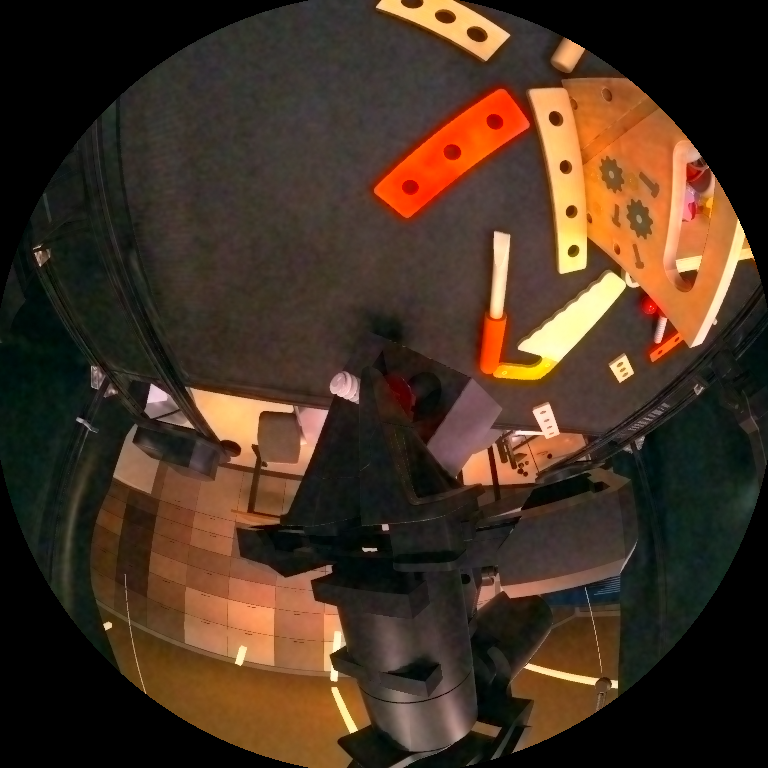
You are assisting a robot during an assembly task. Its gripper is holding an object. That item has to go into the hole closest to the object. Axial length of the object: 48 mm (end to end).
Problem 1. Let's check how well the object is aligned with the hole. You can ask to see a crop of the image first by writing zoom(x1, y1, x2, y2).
zoom(280, 300, 460, 480)
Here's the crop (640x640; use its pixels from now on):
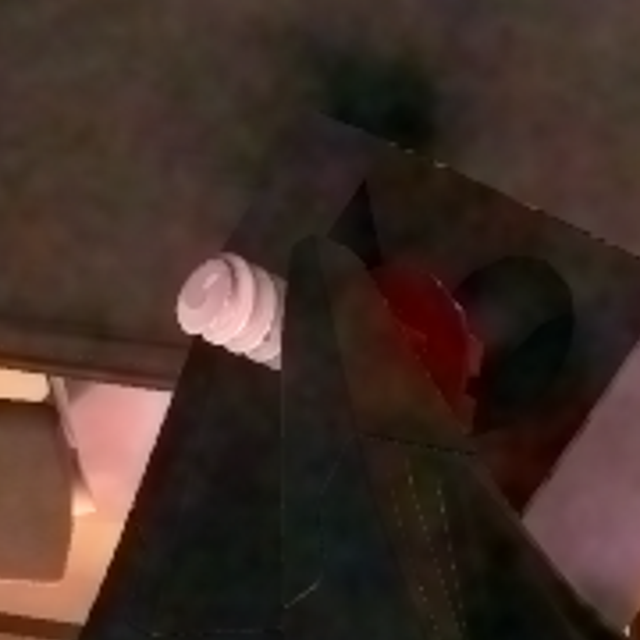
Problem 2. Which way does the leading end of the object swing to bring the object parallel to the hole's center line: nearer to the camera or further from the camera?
Nearer
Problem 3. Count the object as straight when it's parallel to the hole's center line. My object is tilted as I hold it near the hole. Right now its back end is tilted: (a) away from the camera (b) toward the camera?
b
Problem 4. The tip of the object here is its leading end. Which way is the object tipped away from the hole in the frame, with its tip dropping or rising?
rising
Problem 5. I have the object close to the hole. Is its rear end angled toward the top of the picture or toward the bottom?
Bottom
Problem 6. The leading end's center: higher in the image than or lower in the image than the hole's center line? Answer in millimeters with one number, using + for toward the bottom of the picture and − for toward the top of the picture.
13.0
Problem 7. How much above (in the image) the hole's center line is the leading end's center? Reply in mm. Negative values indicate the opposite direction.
-13.0
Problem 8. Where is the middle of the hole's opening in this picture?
(490, 343)
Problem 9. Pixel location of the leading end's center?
(415, 387)
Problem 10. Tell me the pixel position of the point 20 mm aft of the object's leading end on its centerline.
(341, 353)
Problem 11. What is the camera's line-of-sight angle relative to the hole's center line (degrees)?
46
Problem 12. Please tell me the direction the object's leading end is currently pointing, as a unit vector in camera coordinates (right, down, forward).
[0.59, 0.32, 0.74]
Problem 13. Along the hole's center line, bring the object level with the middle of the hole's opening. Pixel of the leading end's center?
(463, 414)
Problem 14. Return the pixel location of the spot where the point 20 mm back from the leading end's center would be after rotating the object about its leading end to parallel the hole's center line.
(328, 337)
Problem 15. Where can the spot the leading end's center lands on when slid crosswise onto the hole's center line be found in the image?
(444, 312)
